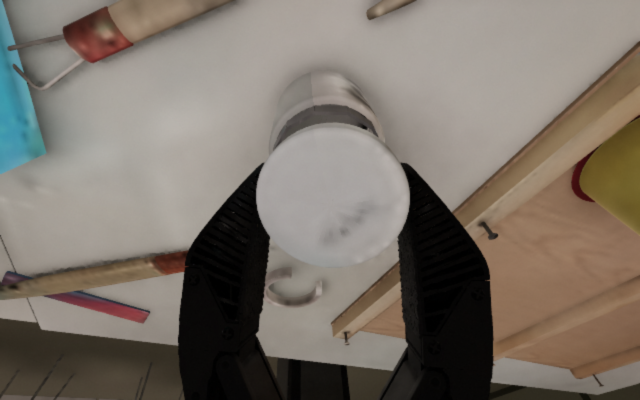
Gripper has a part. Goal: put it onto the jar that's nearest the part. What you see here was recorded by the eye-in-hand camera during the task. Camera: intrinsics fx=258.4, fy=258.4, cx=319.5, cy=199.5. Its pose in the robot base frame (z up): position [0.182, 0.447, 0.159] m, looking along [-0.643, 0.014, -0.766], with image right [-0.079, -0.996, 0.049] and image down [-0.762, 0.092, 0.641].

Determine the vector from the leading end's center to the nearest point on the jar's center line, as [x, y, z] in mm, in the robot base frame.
[2.2, -0.2, 0.0]

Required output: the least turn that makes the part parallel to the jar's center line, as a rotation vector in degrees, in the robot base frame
[7, -16, 0]

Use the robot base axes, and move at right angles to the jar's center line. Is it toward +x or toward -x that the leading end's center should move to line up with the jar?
+x

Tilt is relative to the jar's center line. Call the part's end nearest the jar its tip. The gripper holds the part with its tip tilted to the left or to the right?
The tip is tilted to the right.

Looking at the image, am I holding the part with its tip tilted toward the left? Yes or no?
No

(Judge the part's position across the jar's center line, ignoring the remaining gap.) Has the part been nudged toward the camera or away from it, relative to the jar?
Away from it

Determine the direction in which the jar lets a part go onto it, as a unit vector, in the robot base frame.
[0.00, 0.00, -1.00]

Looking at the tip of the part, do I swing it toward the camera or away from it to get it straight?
Toward
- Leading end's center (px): (332, 195)
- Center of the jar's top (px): (328, 165)
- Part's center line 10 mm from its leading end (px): (330, 205)
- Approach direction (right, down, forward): [-0.05, -0.64, 0.77]
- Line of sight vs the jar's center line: 33°
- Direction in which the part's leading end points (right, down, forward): [0.09, -0.41, 0.91]
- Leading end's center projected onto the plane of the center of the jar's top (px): (328, 169)
